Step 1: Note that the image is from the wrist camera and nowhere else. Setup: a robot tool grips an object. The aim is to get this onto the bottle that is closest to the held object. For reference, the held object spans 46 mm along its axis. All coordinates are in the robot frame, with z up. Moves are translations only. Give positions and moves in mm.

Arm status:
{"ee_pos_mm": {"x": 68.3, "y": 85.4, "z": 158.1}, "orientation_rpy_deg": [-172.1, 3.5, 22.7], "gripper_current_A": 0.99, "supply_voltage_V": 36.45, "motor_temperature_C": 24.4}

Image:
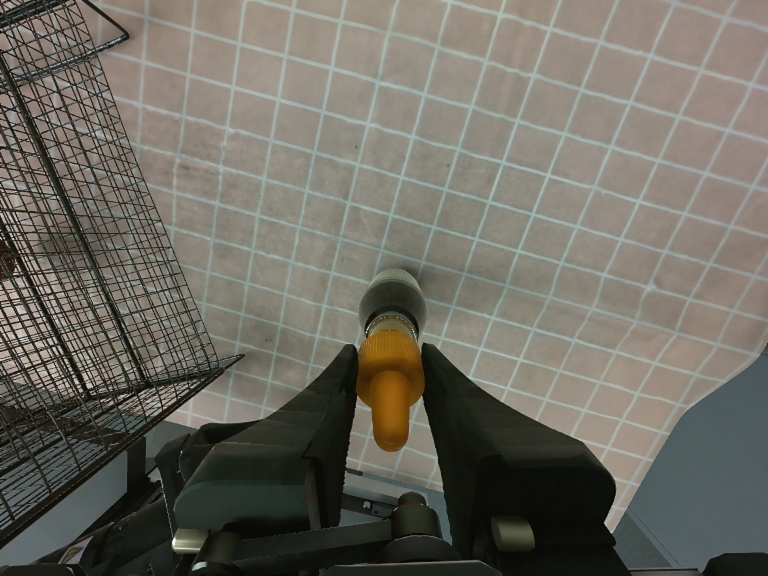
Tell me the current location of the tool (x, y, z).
{"x": 68.3, "y": 85.4, "z": 158.1}

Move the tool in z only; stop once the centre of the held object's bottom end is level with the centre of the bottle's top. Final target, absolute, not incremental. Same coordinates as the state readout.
{"x": 68.3, "y": 85.4, "z": 153.3}
